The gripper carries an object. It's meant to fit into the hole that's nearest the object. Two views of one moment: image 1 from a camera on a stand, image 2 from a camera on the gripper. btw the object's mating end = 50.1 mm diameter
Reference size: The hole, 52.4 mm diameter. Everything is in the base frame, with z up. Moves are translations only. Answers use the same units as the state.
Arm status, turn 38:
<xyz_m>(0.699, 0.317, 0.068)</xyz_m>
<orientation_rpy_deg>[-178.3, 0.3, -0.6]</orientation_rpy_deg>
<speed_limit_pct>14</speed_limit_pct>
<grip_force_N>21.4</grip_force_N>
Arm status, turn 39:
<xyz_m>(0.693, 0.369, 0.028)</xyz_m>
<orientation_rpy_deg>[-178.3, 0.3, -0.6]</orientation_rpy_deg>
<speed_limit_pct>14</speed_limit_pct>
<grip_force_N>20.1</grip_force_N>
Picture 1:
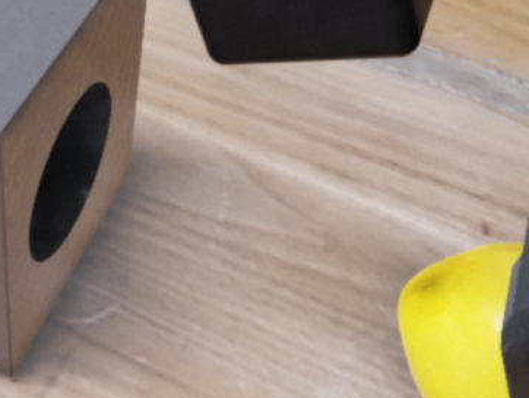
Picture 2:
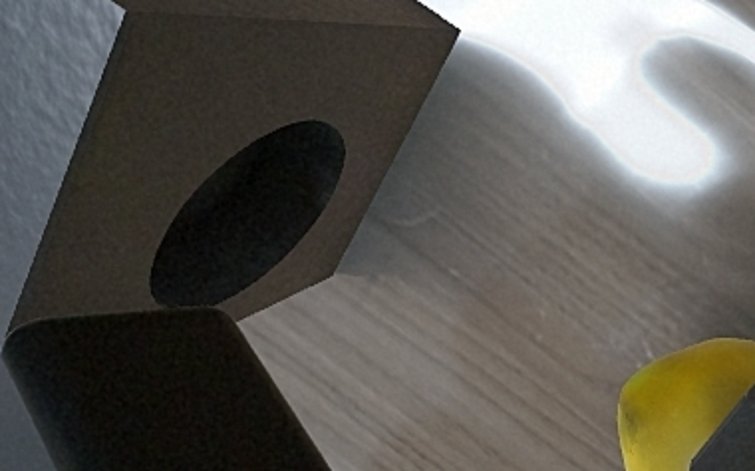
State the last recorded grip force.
20.1 N
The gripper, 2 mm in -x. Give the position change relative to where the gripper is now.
(-0.002, 0.000, 0.000)
